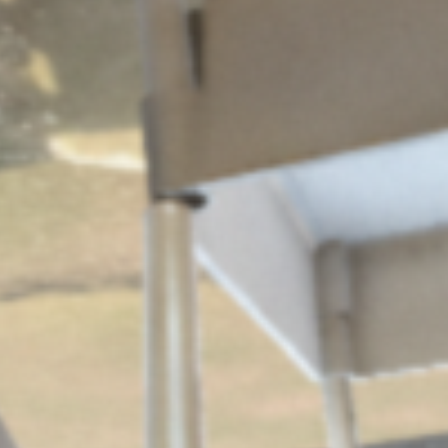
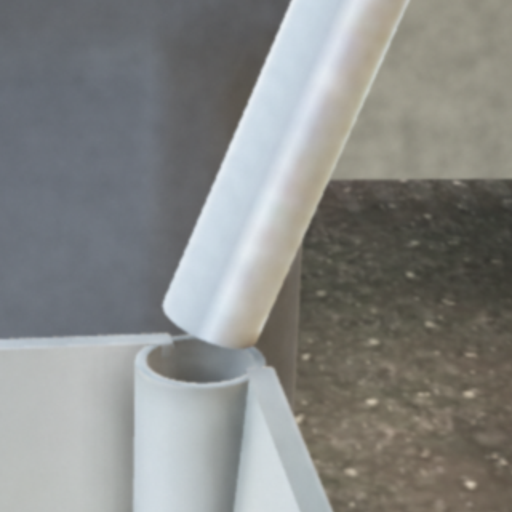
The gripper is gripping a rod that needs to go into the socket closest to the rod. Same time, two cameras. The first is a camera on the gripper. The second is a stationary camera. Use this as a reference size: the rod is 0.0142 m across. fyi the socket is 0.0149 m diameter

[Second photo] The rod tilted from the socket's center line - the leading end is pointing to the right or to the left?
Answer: left
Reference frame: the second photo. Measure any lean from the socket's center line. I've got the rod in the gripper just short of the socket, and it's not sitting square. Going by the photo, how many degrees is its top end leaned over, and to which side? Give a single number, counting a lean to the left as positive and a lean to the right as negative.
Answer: -20°
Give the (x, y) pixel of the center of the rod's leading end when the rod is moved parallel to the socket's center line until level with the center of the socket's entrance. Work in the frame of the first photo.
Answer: [167, 203]
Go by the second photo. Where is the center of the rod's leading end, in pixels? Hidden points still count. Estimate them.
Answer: [209, 323]
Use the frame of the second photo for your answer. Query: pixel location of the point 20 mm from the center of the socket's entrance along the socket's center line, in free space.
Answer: [204, 226]
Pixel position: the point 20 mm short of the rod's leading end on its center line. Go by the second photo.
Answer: [263, 199]
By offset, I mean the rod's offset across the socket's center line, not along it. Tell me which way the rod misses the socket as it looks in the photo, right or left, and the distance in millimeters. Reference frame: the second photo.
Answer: Right, 1 millimeter
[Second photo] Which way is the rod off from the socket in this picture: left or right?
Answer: right
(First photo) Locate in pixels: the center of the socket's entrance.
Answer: [181, 203]
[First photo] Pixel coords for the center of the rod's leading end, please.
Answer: [168, 216]
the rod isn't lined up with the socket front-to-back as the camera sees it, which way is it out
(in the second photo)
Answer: back, away from the camera
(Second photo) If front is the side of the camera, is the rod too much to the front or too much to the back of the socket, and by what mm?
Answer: Too much to the back, 4 mm.
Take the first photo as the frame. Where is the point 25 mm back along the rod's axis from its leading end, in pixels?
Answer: [170, 285]
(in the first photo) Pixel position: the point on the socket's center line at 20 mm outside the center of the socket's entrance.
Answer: [188, 269]
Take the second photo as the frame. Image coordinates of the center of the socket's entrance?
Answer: [200, 359]
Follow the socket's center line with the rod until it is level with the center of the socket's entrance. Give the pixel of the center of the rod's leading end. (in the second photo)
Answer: [208, 348]
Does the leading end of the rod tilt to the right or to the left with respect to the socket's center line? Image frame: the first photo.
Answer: right
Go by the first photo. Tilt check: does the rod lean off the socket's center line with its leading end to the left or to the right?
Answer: right
